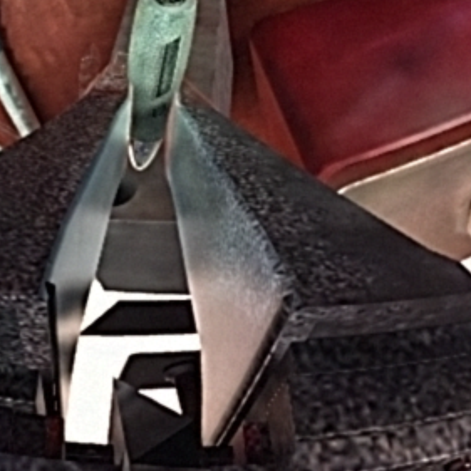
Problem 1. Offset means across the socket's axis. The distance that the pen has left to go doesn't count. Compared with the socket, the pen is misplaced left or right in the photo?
Right
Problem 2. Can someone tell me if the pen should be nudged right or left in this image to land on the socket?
It should be nudged left.
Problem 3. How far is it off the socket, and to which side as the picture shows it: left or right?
7.7 mm to the right
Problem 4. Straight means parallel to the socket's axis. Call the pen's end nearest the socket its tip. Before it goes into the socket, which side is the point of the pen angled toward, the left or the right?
It's angled toward the left.
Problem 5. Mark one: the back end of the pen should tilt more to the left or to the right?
left
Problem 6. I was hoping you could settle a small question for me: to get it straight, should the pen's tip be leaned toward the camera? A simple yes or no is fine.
Yes
